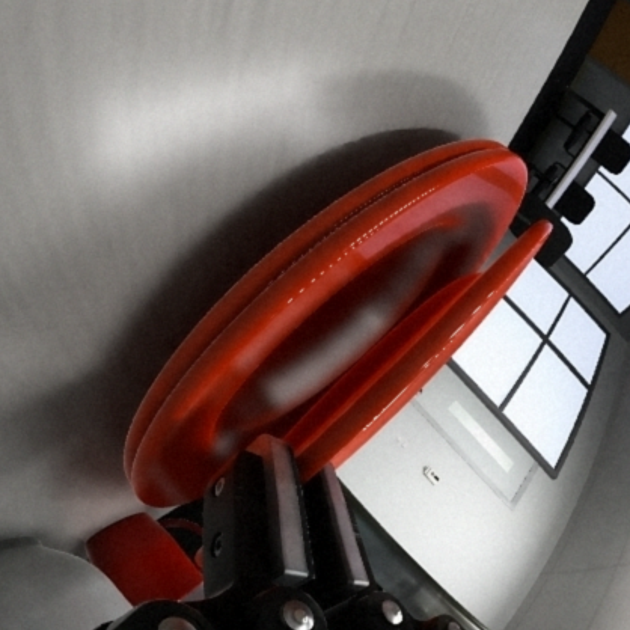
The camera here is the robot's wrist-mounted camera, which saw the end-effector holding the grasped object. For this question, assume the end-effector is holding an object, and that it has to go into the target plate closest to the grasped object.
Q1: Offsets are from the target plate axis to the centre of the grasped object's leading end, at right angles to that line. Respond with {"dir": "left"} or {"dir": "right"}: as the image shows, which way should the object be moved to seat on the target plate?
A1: {"dir": "right"}
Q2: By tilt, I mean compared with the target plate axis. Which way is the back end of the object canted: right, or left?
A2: It's canted right.
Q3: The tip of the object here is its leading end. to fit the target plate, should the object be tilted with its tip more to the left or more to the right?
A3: right
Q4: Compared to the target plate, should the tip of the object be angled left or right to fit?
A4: Right.
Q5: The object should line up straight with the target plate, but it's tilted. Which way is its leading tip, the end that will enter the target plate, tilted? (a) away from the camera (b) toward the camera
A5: a
